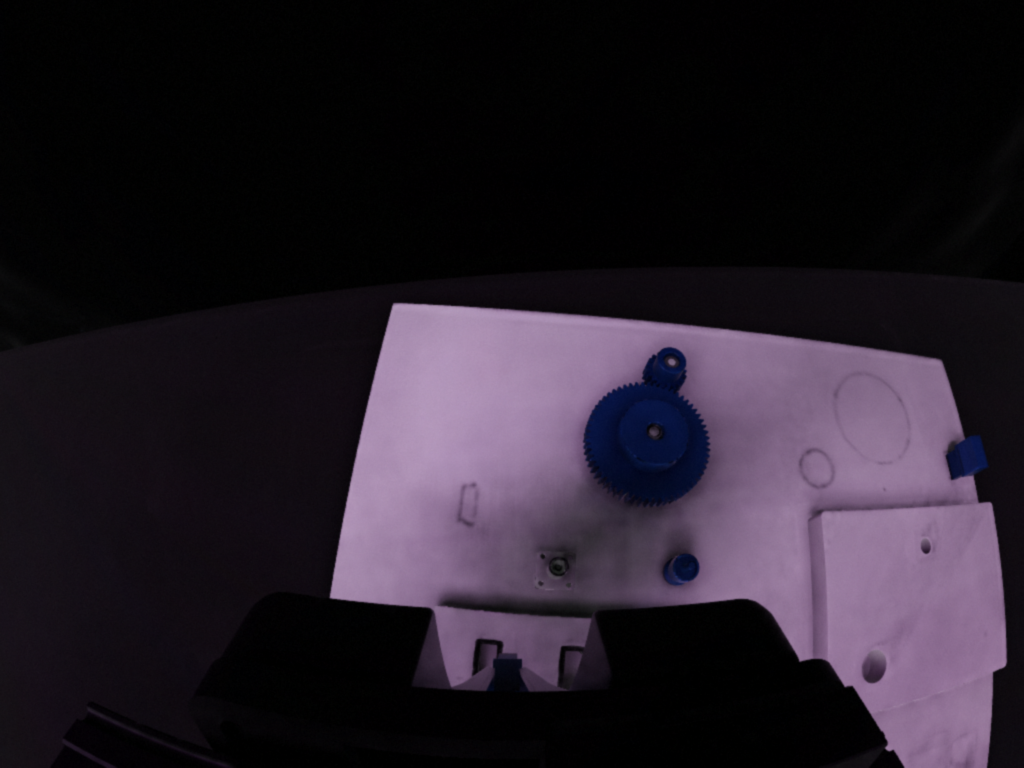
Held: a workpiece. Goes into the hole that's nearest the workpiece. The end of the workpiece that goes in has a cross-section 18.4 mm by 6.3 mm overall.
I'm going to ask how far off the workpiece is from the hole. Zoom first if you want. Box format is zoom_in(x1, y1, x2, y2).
zoom_in(460, 620, 560, 720)
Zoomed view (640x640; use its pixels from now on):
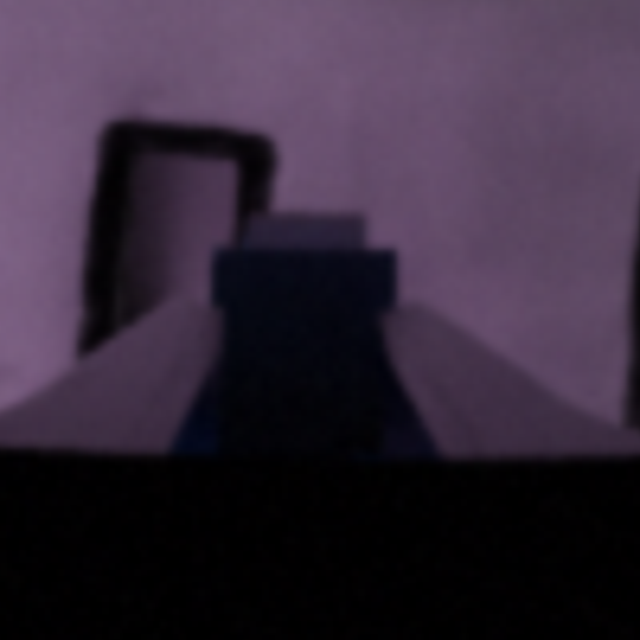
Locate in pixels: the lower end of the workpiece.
(306, 368)
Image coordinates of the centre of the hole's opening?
(171, 295)
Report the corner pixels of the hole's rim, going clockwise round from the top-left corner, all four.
(128, 149), (241, 160), (214, 441), (100, 429)
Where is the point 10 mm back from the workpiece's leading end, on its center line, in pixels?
(303, 429)
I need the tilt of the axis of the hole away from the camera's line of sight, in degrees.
5 degrees
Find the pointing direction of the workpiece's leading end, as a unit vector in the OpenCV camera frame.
[0.01, 0.26, 0.97]
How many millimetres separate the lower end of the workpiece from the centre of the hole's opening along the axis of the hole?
Unclear when looking along the axis: probably 23 to 46 mm. A side view would settle it.
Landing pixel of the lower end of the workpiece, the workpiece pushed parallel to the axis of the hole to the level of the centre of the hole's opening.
(311, 314)
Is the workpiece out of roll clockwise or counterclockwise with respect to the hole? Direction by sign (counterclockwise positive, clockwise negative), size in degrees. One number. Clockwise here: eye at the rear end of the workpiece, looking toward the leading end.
4
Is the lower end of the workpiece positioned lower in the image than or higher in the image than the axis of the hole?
Lower
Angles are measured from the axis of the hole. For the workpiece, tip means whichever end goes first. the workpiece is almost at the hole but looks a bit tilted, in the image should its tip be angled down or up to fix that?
its tip should be angled down.
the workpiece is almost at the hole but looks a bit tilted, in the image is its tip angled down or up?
its tip is angled up.
